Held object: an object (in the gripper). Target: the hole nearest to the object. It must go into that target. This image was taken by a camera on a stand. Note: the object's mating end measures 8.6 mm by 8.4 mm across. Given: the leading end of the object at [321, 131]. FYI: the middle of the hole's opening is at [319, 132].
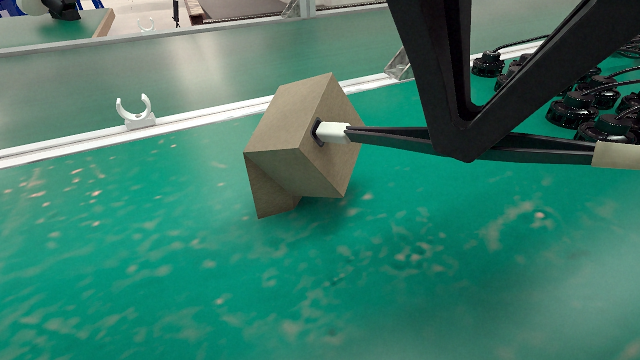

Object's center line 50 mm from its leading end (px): [409, 139]
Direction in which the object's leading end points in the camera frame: [-0.74, -0.17, 0.65]
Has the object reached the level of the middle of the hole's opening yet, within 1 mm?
Yes
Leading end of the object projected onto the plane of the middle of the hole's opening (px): [319, 131]
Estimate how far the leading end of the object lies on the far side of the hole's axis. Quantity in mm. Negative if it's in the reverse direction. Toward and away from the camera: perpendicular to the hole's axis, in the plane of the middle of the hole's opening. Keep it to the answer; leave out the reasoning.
0
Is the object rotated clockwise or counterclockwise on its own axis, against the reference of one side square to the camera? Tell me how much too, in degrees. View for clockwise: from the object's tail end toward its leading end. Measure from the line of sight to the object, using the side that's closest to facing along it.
Clockwise, 34.6°
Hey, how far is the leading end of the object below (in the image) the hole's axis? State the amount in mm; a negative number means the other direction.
0
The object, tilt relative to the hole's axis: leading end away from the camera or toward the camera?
Away
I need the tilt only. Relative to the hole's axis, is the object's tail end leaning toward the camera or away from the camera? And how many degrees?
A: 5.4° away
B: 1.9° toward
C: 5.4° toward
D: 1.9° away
C
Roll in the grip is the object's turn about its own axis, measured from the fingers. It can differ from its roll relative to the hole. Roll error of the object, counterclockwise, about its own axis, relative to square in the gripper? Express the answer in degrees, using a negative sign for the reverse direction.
24.9
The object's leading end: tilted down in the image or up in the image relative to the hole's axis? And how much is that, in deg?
Up, 8.5°
